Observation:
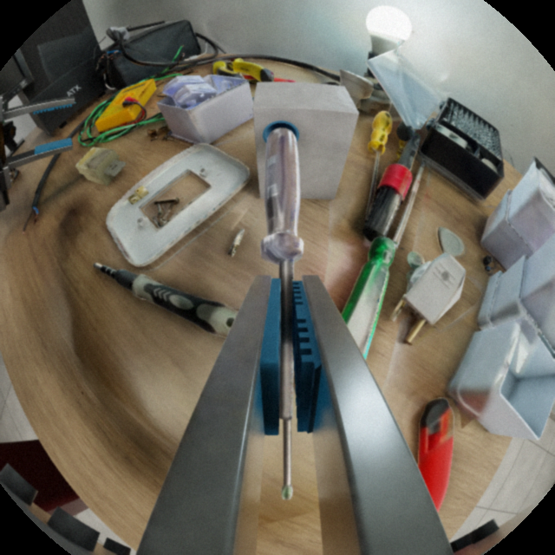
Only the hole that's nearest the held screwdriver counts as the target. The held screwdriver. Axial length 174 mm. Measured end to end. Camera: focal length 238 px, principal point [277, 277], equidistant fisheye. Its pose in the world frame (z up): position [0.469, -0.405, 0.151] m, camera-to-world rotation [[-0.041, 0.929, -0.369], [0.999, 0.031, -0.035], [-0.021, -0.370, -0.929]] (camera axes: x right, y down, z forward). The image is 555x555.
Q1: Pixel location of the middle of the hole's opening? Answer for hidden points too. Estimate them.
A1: [281, 135]
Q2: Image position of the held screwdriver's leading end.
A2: [281, 136]
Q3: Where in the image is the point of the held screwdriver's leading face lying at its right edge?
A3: [294, 136]
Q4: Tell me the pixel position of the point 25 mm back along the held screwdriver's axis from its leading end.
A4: [282, 163]
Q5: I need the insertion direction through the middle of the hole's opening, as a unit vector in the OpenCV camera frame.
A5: [0.00, -0.93, 0.37]
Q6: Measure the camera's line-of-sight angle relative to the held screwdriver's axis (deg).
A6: 35
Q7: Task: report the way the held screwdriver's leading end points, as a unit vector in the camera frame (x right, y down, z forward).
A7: [0.00, -0.93, 0.36]
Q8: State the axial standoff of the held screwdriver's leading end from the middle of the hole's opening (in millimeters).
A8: 7.1
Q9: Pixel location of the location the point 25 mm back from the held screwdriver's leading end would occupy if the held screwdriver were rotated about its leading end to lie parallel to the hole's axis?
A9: [282, 162]
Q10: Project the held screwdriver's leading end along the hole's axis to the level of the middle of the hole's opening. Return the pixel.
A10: [281, 130]
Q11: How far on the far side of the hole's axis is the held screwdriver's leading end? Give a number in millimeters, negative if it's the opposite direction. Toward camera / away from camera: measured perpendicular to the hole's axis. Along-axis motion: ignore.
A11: -4.2
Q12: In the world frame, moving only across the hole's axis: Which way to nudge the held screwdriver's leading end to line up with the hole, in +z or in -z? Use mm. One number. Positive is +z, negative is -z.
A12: -4.2
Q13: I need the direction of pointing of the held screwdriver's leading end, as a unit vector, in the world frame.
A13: [-1.00, -0.04, 0.01]
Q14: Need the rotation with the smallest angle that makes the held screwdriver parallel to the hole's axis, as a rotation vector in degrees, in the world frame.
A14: [0, 0, 0]
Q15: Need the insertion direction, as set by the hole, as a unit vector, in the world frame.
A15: [-1.00, -0.04, 0.00]
